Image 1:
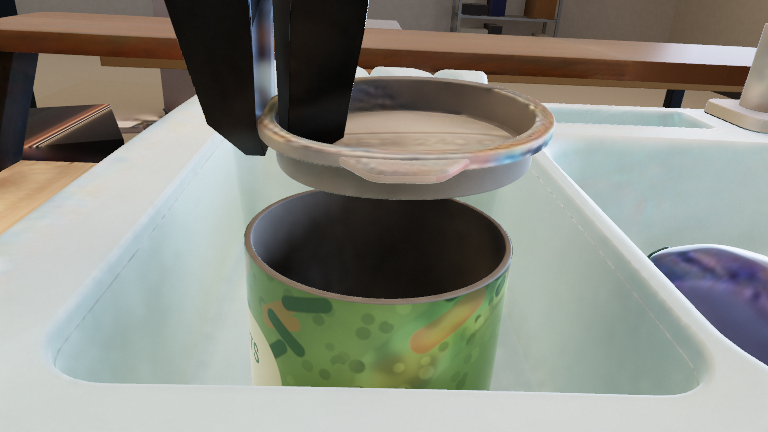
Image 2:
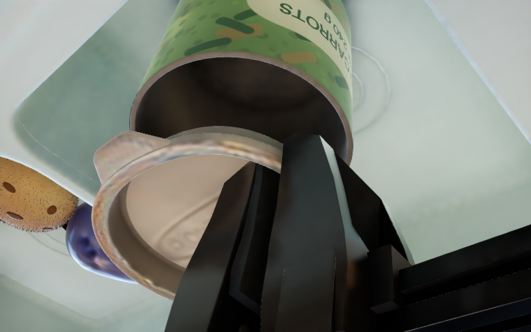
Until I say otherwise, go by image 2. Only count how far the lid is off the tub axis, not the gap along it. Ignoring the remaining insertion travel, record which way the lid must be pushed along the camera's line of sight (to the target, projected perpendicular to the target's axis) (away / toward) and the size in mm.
Toward, 5.6 mm
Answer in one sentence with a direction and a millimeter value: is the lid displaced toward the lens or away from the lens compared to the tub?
It is displaced 5.6 mm away from the lens.
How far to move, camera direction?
5.6 mm toward the camera.
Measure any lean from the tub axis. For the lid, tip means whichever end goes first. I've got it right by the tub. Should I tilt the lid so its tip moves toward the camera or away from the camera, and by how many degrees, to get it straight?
Tip toward the camera, 3.6°
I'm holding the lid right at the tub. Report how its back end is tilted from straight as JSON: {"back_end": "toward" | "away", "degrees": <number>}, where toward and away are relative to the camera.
{"back_end": "toward", "degrees": 3.6}
